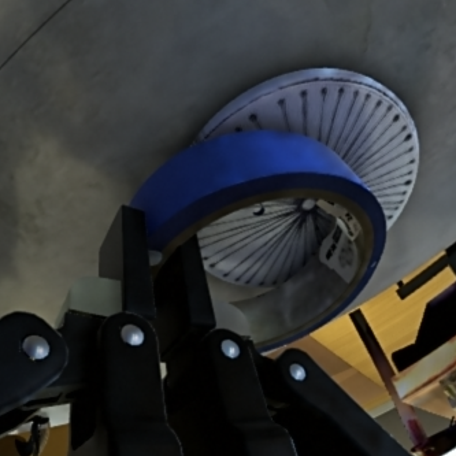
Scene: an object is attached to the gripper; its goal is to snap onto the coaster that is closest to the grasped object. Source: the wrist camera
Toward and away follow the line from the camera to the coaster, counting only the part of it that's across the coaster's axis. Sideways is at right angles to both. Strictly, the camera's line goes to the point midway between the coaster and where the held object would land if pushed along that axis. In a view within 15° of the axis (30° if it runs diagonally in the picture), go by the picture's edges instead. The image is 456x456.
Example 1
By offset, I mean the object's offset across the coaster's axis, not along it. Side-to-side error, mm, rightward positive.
-30 mm

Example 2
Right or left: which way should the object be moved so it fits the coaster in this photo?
right

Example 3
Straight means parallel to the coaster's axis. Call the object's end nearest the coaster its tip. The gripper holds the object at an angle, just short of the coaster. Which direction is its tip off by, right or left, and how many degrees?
Left, 3 degrees

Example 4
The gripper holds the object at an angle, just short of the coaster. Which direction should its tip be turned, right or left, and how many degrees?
Right, 3 degrees

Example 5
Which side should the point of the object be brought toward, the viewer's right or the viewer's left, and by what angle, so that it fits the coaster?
The viewer's right, 3°
